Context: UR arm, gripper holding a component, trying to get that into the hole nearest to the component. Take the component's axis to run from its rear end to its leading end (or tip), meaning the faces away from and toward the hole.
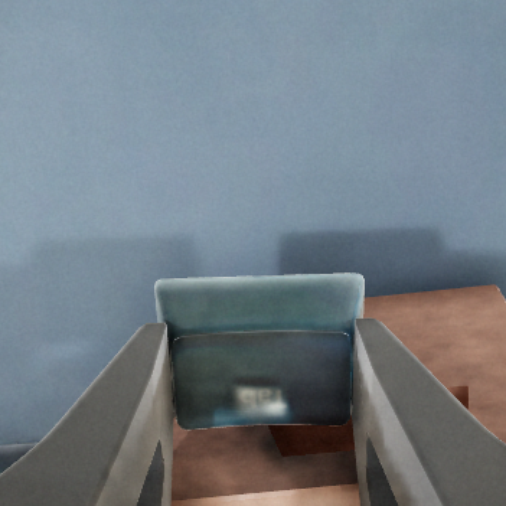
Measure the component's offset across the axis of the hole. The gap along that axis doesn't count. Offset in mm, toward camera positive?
2 mm

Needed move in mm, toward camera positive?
-2 mm

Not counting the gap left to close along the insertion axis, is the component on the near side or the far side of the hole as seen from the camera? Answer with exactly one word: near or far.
near

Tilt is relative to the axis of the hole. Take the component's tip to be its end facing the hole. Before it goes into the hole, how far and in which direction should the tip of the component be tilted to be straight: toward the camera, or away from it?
3° toward the camera

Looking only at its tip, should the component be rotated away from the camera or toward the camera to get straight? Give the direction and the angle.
Toward the camera, 3°

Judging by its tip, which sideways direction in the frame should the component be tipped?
Right

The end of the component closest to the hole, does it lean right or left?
It leans left.

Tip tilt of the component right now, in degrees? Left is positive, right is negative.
+5°

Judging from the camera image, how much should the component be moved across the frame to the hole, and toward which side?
14 mm toward the right
